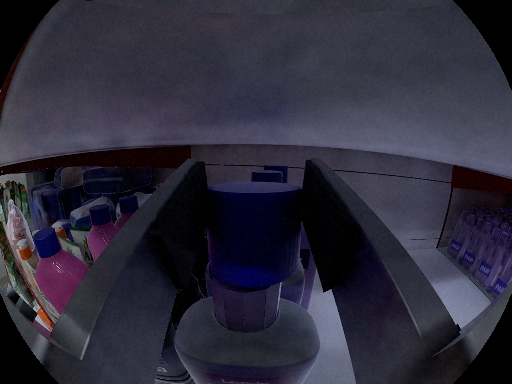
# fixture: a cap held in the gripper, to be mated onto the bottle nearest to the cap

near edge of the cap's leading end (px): (255, 287)
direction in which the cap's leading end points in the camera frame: [0.00, 0.99, 0.15]
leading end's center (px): (254, 261)
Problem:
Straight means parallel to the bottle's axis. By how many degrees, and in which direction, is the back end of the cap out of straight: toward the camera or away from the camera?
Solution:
5°, away from the camera
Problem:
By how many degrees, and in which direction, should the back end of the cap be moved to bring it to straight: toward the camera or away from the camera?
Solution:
5°, toward the camera
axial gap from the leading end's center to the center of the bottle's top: 3.2 mm
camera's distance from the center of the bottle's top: 8.6 cm
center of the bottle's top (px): (245, 267)
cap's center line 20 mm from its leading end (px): (254, 217)
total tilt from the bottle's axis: 5°
